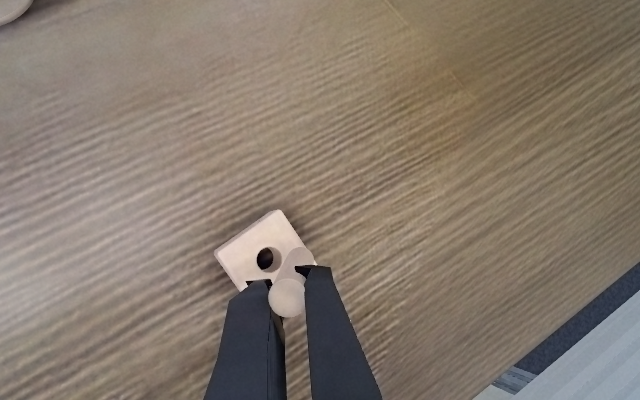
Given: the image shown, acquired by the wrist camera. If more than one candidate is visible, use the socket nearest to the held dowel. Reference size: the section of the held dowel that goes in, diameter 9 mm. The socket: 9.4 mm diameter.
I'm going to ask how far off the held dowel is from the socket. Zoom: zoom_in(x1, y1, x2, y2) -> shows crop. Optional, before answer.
zoom_in(240, 160, 410, 330)
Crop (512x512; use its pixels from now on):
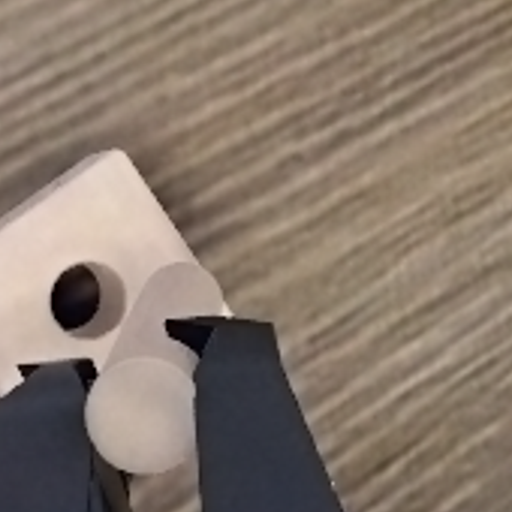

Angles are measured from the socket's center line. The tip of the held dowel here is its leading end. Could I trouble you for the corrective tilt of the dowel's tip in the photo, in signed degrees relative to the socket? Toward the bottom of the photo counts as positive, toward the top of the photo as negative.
+6°

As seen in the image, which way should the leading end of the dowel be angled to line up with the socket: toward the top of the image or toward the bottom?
bottom

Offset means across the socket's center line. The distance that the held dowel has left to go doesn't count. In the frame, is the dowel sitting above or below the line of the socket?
Above

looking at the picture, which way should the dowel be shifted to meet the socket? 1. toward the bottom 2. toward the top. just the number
1

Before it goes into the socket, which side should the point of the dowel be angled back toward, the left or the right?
It should be angled back toward the left.

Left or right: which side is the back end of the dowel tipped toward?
Left

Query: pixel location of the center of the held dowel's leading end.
[181, 302]

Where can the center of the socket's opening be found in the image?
[88, 300]

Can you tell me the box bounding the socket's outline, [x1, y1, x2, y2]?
[50, 261, 126, 339]

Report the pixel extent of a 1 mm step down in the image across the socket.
7.8

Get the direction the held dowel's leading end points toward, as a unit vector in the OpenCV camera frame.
[0.02, -0.03, 1.00]

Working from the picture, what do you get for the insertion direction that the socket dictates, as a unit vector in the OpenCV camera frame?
[-0.31, 0.07, 0.95]

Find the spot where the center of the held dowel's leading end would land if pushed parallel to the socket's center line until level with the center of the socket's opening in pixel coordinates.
[115, 290]

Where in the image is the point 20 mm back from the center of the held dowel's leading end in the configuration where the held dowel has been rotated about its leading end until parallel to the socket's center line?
[237, 313]
